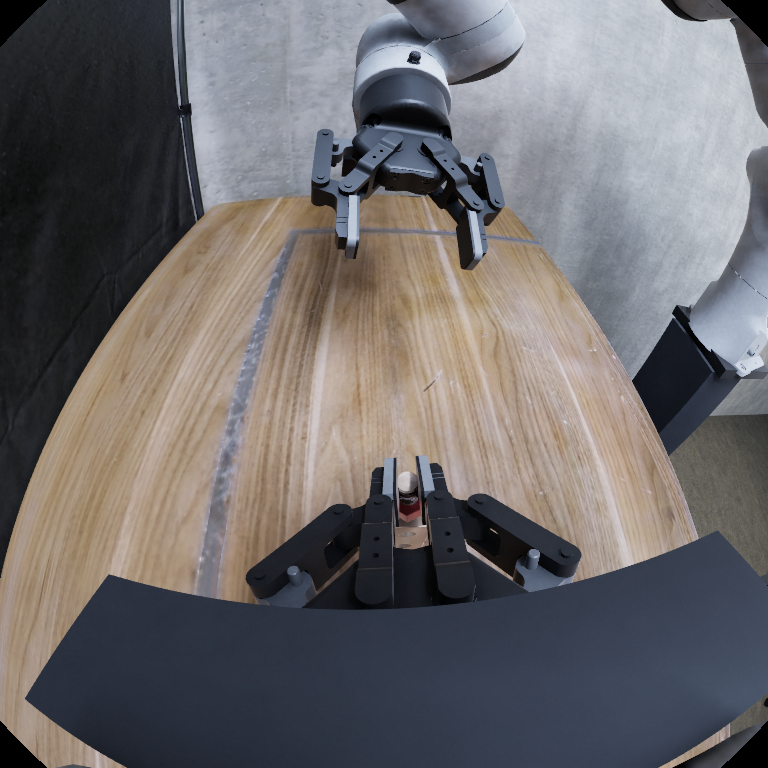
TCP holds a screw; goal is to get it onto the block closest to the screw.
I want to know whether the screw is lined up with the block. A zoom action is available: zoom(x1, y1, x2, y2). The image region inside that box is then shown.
zoom(370, 450, 470, 550)
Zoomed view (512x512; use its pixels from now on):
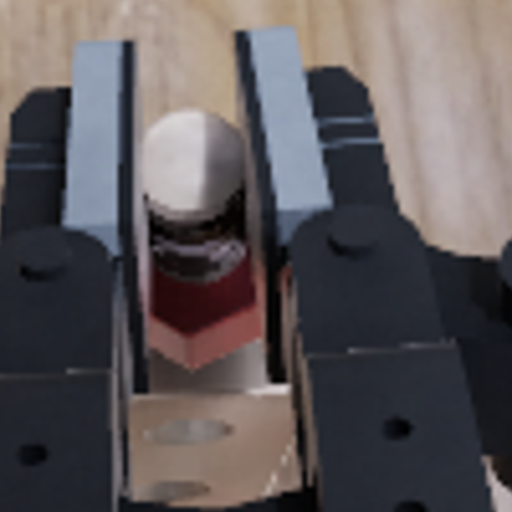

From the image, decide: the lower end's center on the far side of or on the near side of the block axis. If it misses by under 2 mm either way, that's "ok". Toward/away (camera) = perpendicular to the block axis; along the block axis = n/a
ok

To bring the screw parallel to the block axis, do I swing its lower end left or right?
left

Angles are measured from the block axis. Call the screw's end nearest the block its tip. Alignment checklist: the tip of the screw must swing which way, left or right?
left

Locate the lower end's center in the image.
(198, 275)

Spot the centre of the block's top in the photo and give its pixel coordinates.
(193, 284)

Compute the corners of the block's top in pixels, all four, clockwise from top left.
(68, 179), (300, 172), (323, 390), (76, 400)

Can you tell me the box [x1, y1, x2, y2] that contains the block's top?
[68, 172, 323, 400]

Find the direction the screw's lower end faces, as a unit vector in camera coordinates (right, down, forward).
[0.08, 0.67, 0.74]

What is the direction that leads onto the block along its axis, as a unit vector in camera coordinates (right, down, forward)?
[-0.04, 0.66, 0.75]

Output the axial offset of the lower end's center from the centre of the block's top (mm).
4.0 mm

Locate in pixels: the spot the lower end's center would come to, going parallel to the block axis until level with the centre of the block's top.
(195, 287)

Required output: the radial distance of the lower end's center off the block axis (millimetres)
0.5 mm
